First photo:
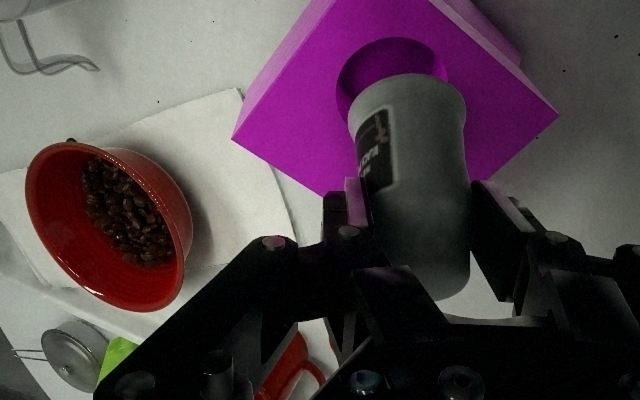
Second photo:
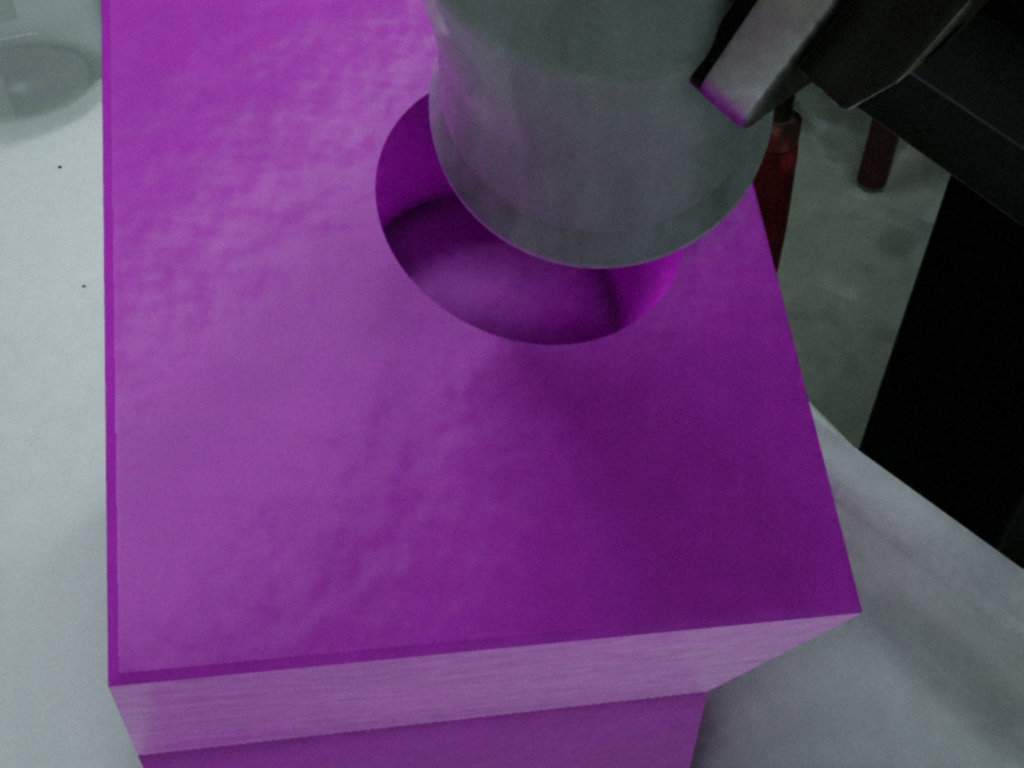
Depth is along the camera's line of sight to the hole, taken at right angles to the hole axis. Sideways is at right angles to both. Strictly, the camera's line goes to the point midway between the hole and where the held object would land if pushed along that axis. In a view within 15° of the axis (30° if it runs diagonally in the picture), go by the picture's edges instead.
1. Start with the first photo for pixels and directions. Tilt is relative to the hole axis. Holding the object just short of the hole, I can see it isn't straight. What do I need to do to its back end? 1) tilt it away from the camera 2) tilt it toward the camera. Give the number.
2
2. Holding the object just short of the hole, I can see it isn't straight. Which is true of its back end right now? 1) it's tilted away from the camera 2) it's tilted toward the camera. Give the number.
1
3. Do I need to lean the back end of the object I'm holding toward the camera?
Yes.
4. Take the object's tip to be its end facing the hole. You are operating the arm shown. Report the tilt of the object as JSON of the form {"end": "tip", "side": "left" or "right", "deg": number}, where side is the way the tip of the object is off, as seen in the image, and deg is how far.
{"end": "tip", "side": "right", "deg": 7}
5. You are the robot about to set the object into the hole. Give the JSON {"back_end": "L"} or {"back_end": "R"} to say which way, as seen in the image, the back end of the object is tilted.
{"back_end": "L"}
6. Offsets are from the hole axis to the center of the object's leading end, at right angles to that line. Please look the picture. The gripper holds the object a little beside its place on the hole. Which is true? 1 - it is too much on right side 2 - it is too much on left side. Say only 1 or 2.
1
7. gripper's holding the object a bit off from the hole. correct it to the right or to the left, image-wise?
to the left
